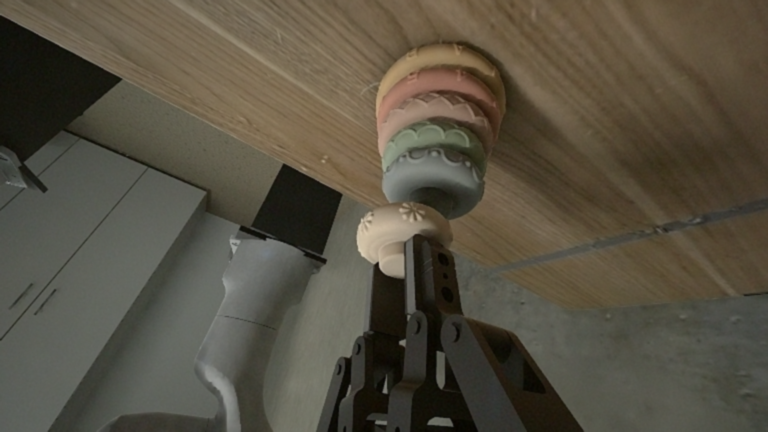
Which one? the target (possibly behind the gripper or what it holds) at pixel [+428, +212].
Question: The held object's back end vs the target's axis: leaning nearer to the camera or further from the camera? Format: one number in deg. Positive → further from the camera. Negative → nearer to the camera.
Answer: -7
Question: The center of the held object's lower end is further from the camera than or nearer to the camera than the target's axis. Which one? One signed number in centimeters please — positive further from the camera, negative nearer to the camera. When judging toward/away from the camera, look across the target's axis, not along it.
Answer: 0.06
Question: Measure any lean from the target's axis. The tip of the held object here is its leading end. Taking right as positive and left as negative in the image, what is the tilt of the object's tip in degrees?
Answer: -9°
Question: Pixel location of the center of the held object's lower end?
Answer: (403, 226)
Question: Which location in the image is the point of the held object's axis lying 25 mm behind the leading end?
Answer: (403, 265)
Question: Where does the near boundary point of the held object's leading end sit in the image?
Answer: (405, 199)
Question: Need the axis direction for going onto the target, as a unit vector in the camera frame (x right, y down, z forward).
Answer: [0.19, -0.83, 0.52]
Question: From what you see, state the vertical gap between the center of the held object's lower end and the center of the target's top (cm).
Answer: 1.21 cm
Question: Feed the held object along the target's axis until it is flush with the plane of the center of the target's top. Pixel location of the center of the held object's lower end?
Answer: (406, 209)
